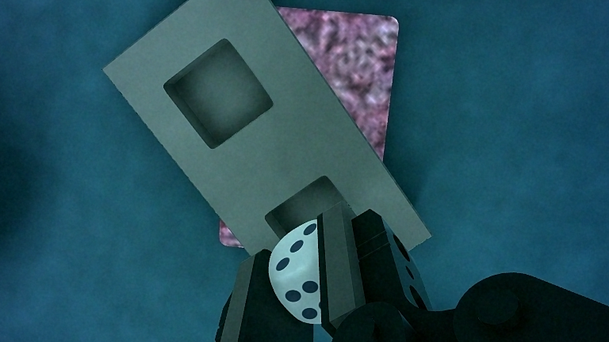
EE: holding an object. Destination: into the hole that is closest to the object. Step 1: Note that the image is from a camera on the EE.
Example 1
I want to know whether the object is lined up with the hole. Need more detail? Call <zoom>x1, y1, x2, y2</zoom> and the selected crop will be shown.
<zoom>210, 130, 400, 320</zoom>
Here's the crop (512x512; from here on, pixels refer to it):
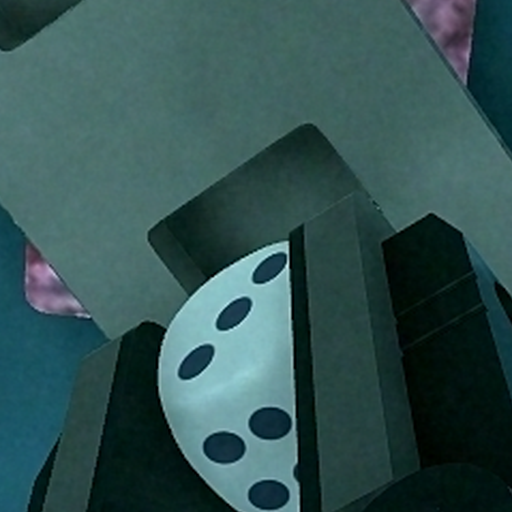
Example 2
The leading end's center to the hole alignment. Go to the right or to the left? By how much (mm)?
Right, 0.2 mm
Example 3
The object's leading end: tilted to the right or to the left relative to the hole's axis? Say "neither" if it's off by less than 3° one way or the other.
neither
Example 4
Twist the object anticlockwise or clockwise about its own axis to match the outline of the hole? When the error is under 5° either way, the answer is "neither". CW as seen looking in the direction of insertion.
neither
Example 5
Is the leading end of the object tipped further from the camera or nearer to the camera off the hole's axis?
Nearer
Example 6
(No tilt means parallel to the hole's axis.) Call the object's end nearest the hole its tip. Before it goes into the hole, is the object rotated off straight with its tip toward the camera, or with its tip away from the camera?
It's rotated with its tip toward the camera.
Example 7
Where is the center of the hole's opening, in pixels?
(286, 256)
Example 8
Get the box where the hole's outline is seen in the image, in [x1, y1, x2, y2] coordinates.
[140, 116, 430, 389]
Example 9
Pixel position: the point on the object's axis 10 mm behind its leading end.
(291, 385)
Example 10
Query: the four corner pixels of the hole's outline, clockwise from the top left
(140, 234), (312, 116), (430, 279), (261, 389)
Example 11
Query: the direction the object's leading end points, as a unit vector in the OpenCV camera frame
[-0.01, -0.44, 0.90]
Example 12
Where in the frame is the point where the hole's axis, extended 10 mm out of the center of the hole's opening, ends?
(287, 289)
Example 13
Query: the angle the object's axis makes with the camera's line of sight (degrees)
37°
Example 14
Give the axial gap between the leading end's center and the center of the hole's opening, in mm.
18.4 mm
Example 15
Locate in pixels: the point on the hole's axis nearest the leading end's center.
(289, 321)
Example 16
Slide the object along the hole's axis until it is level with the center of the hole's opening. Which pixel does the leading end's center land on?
(283, 254)
